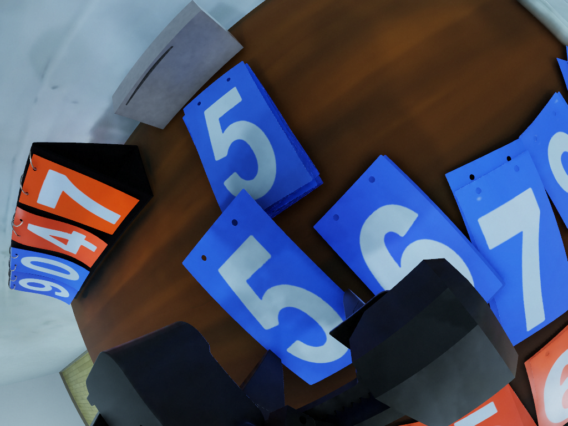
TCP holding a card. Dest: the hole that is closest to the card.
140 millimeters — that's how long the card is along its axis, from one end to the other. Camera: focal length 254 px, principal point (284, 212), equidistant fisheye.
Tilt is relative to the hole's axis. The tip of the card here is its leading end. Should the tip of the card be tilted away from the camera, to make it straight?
Yes

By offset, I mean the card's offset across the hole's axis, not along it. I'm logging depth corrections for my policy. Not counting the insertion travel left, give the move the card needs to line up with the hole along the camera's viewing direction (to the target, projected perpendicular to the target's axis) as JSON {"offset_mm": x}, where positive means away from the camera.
{"offset_mm": -9}

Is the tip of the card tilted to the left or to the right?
The tip is tilted to the left.

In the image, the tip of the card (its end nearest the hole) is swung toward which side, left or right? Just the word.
left

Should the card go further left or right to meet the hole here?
left

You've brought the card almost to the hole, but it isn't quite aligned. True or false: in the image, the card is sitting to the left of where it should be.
False

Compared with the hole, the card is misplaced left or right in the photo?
Right
